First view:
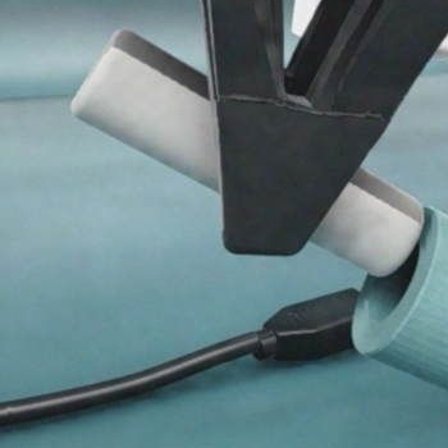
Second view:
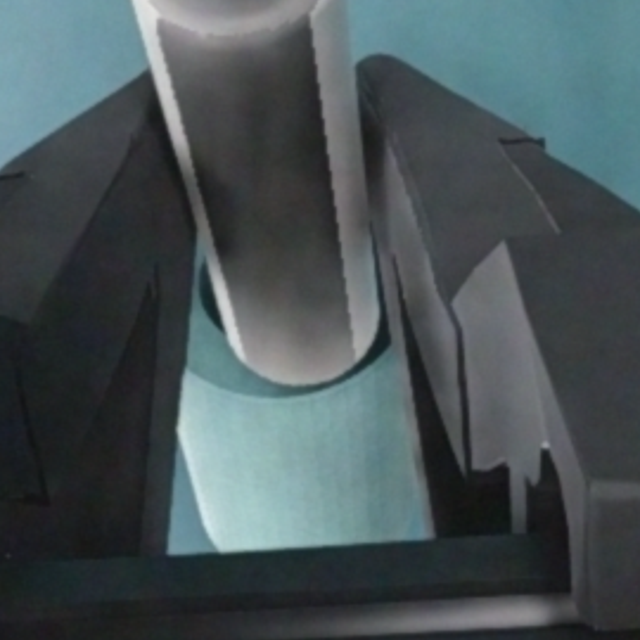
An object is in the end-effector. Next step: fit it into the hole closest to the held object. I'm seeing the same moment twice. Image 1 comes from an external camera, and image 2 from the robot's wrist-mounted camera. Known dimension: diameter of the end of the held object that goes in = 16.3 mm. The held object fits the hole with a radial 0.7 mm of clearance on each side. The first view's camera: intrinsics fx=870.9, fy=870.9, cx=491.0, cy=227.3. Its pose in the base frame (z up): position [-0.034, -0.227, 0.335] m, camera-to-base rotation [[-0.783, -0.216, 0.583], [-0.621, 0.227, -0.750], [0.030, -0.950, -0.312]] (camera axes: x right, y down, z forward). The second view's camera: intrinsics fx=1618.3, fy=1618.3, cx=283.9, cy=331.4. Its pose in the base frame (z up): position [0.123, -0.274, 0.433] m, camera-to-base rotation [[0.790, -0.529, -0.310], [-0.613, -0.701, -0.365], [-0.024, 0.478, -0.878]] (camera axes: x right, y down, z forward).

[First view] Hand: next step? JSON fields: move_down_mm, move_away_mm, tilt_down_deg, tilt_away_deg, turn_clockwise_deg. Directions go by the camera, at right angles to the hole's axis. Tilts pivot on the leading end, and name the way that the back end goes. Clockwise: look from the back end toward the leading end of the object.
{"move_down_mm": 6.7, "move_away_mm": -1.1, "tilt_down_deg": 3, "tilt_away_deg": 2, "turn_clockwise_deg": 0}
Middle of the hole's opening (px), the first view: (393, 278)
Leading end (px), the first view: (402, 241)
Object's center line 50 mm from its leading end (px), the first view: (146, 97)
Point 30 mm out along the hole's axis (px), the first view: (242, 206)
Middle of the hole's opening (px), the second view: (279, 279)
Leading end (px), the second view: (303, 322)
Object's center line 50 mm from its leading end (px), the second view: (251, 24)
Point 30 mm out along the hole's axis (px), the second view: (256, 105)
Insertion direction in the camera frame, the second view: [0.07, 0.51, 0.86]
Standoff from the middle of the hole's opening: 0.1 cm
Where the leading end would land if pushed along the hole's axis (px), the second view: (303, 329)
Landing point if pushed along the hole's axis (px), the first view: (407, 244)
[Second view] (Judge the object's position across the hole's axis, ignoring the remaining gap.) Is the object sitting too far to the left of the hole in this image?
No
